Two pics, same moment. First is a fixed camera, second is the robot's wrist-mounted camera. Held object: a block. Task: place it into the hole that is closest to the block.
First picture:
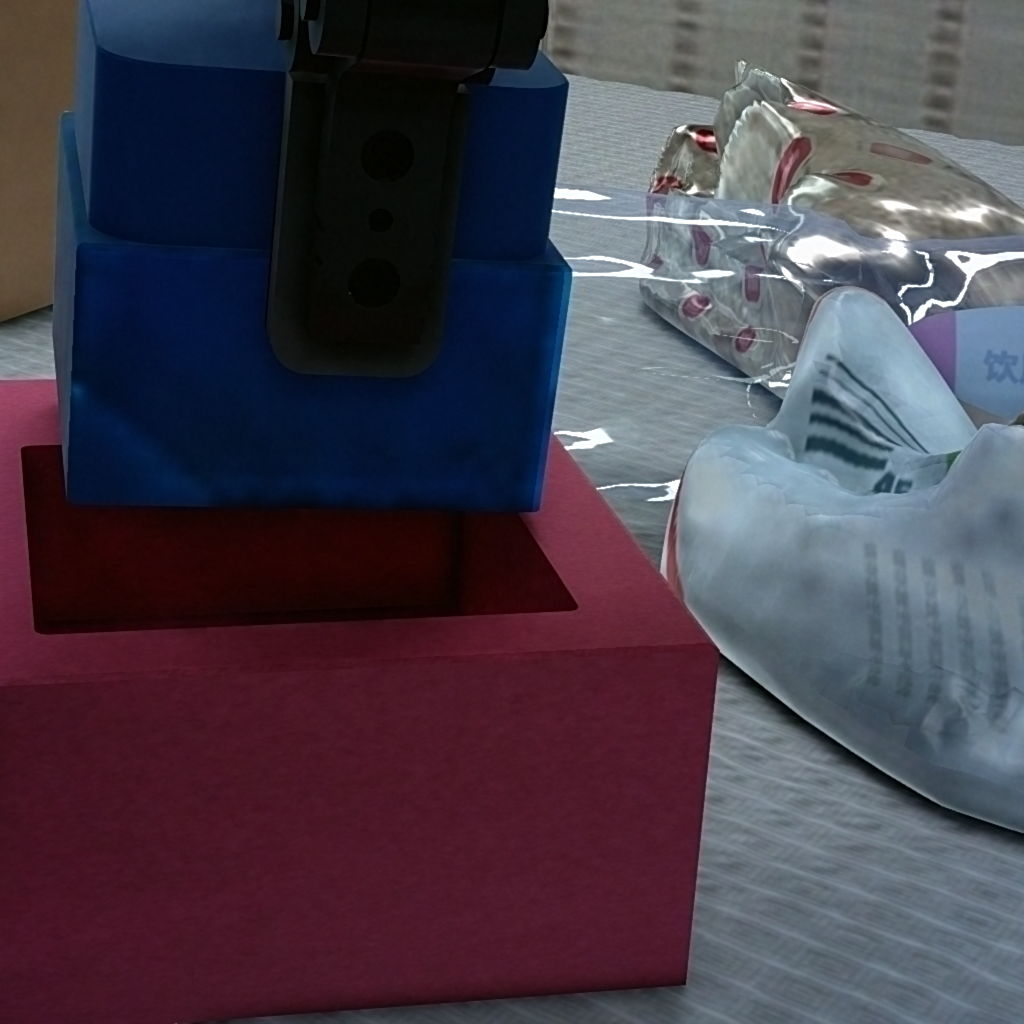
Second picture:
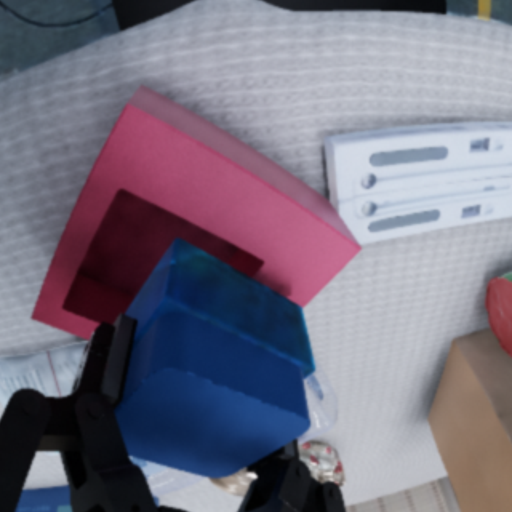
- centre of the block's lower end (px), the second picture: (202, 321)
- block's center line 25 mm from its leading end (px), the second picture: (201, 364)
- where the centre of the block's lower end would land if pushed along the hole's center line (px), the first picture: (280, 458)
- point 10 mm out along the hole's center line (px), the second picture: (156, 300)
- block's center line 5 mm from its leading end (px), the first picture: (283, 384)
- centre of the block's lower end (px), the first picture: (281, 415)
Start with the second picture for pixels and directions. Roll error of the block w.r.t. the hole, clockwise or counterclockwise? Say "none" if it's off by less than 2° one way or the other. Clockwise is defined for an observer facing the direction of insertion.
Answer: none
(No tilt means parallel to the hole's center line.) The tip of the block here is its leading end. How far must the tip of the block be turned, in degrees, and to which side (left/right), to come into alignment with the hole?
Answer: 5 degrees, left
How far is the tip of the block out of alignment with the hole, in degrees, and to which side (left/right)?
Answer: 5 degrees, right
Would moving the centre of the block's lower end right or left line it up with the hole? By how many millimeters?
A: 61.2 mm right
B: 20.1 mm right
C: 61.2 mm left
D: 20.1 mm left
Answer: D
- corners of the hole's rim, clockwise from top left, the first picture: (20, 445), (466, 434), (581, 610), (34, 635)
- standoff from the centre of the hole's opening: 6.8 mm
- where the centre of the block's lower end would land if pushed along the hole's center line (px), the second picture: (202, 311)
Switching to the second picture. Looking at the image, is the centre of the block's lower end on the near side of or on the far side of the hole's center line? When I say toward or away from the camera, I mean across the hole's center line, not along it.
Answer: far side
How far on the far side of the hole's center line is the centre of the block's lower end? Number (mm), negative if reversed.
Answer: 16.0
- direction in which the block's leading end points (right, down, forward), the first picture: [-0.12, 0.90, 0.41]
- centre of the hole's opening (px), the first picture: (279, 521)
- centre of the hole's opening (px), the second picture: (157, 285)
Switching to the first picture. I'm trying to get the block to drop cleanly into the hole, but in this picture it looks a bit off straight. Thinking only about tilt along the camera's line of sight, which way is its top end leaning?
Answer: Toward the camera
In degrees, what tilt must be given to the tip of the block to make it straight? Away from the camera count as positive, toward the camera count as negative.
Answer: -4°
